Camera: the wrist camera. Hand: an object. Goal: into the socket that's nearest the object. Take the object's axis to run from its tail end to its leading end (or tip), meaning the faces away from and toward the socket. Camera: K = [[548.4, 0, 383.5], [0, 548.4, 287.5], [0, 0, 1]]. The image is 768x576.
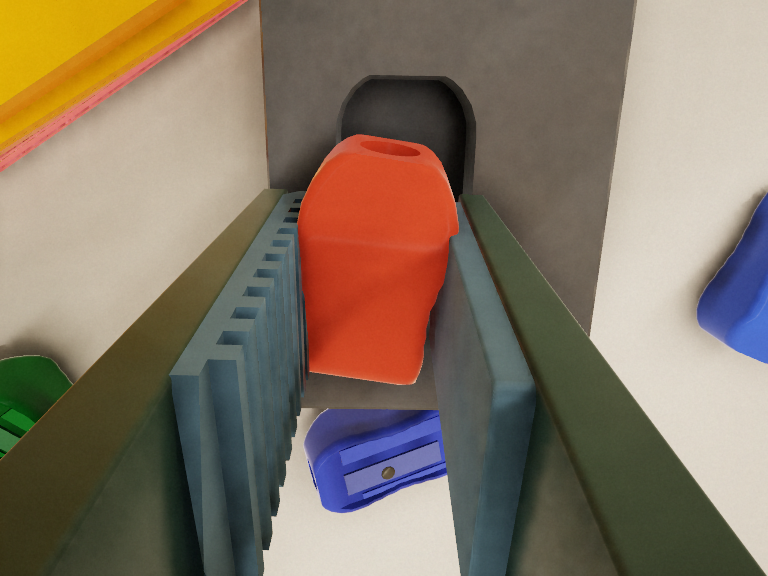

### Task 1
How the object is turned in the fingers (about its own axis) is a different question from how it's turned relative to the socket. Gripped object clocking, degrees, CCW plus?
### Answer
-7°
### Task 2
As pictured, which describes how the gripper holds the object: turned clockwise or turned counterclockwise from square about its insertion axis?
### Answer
It's held turned clockwise from square.
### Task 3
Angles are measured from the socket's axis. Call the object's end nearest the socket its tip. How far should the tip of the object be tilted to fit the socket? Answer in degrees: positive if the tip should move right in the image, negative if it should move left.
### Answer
-2°
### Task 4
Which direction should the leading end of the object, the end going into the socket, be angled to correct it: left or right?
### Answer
left
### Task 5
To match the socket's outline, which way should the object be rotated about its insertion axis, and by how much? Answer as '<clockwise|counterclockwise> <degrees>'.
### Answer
counterclockwise 8
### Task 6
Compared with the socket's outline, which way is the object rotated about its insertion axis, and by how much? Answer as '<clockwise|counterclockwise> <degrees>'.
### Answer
clockwise 8
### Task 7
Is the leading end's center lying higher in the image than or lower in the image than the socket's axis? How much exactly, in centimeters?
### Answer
lower, 0.72 cm
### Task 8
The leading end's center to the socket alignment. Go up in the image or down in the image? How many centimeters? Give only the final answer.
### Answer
up, 0.72 cm
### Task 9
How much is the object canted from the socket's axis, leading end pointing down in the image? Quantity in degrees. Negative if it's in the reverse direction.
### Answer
-7
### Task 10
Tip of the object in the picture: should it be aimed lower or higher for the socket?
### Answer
lower
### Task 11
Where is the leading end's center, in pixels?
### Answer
(373, 251)
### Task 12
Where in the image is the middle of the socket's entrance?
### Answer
(404, 198)
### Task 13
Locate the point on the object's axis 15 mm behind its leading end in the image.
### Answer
(367, 294)
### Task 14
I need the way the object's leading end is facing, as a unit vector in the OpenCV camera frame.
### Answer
[0.03, -0.42, 0.91]
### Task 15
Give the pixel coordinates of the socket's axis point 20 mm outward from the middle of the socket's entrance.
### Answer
(409, 222)
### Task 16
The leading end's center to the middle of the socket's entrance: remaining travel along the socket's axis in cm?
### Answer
Unclear from nearly end-on: probably 0.50 to 1.60 cm. A side view would settle it.
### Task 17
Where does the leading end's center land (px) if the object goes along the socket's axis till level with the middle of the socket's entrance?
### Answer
(374, 242)
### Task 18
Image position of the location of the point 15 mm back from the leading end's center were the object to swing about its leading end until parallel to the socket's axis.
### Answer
(371, 280)
